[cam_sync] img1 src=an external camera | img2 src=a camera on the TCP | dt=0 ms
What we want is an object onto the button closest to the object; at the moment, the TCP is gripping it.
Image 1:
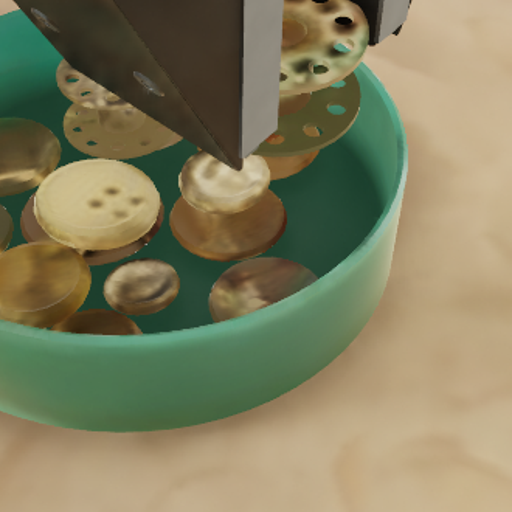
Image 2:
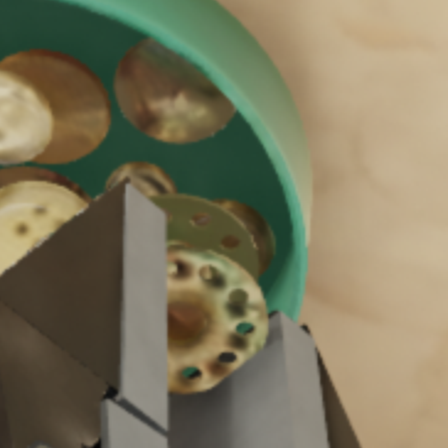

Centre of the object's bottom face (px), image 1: [277, 96]
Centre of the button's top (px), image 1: [269, 295]
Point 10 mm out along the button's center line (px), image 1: [270, 247]
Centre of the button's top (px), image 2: [175, 92]
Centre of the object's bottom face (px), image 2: [174, 264]
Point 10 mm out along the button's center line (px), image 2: [166, 130]
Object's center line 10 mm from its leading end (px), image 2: [175, 316]
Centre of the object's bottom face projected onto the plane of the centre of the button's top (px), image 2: [208, 96]
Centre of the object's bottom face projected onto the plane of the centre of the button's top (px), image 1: [271, 319]
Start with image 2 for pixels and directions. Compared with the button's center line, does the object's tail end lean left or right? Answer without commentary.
Right
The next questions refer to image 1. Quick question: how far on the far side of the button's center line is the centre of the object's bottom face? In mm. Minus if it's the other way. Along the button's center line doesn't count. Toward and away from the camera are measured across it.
-4.7
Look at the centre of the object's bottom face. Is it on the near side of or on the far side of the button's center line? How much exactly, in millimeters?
4.7 mm to the near side
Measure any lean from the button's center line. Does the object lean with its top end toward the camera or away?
toward
